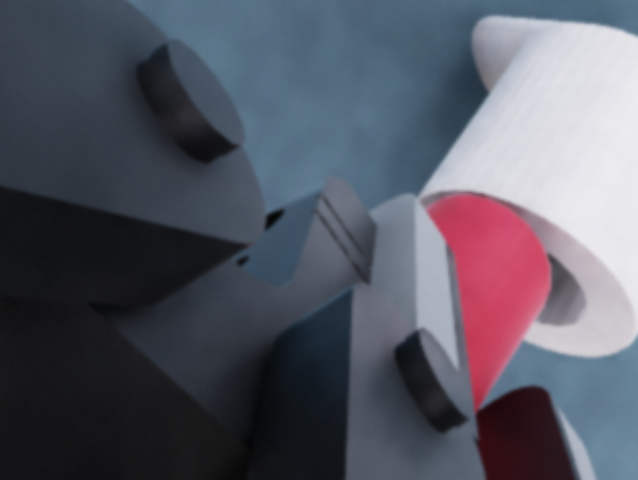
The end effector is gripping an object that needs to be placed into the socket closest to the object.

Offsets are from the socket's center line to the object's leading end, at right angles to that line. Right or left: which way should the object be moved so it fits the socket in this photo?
right

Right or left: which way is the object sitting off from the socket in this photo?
left

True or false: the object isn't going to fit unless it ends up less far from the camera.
False

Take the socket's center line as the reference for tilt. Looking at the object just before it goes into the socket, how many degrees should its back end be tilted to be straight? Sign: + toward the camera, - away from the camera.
-20.0°

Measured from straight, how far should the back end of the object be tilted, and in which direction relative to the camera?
20.0°, away from the camera
